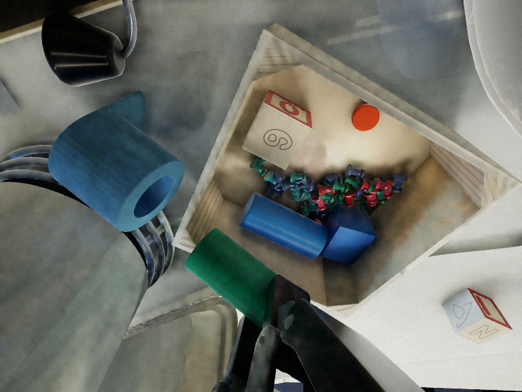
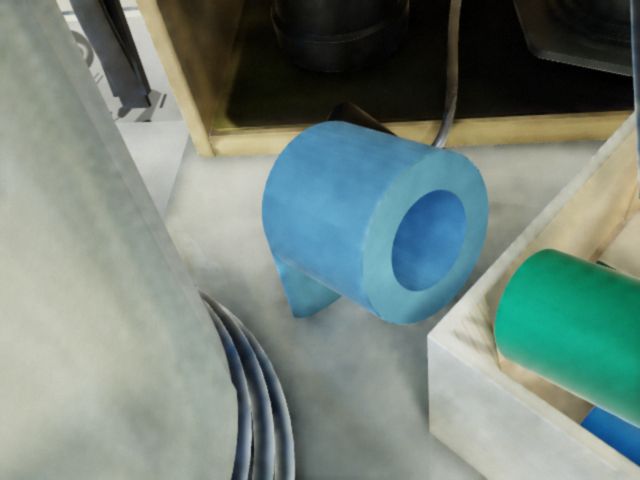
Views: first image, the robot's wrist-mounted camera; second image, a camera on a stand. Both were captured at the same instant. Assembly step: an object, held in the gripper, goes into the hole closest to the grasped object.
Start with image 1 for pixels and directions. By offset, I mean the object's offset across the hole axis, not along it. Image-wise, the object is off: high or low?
Low
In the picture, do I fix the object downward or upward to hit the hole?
Fix it upward in the picture.
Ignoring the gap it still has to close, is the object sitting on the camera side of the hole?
No
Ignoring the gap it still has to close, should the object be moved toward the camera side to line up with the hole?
Yes
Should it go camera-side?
Yes.
